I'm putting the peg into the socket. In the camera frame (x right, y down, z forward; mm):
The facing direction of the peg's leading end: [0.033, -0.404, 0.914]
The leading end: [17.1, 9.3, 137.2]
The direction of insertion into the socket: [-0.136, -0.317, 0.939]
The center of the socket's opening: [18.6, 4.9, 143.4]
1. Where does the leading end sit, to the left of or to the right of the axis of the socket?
left
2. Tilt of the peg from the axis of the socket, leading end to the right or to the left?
right
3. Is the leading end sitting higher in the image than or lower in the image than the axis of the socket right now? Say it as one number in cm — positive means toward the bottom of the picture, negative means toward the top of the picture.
0.22
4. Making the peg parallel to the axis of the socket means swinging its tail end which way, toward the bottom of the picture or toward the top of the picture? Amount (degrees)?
5° up
